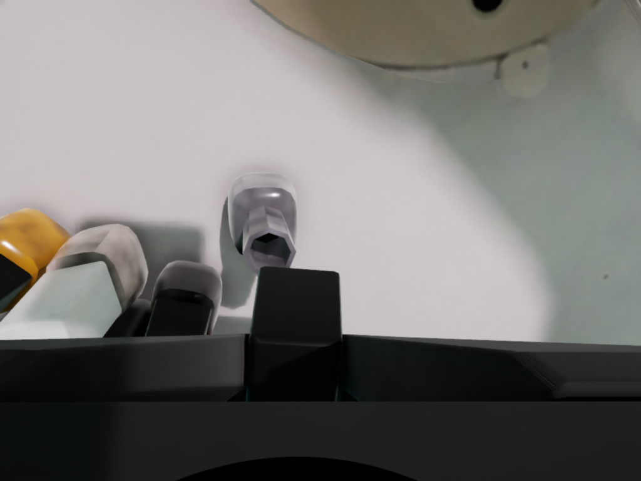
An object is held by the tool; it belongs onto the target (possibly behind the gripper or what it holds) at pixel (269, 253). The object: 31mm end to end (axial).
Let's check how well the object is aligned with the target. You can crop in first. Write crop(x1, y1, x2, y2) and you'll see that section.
crop(190, 160, 410, 380)
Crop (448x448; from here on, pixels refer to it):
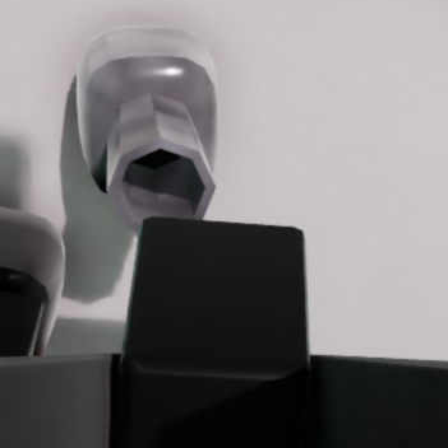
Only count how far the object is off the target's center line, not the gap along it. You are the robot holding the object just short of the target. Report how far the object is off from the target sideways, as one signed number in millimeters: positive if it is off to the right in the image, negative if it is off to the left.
+4 mm
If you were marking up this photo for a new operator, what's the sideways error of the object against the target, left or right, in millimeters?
Right, 4 mm
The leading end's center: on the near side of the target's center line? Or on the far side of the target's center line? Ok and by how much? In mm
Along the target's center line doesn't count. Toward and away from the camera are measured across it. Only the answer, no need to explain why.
7 mm to the far side
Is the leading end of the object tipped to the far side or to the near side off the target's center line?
far side
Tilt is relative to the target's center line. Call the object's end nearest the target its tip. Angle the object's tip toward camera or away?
toward
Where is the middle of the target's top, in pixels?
x=161, y=190
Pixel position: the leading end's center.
x=217, y=297
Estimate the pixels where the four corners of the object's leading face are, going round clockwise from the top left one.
x=140, y=215, x=306, y=227, x=290, y=375, x=132, y=365
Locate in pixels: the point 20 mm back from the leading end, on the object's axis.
x=213, y=383
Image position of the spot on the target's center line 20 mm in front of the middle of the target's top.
x=170, y=245
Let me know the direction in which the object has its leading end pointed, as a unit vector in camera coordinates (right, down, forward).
[-0.03, -0.28, 0.96]
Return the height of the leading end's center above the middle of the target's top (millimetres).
22
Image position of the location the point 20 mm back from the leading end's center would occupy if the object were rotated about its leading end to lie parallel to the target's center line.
x=240, y=385
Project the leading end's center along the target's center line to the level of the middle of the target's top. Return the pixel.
x=200, y=231
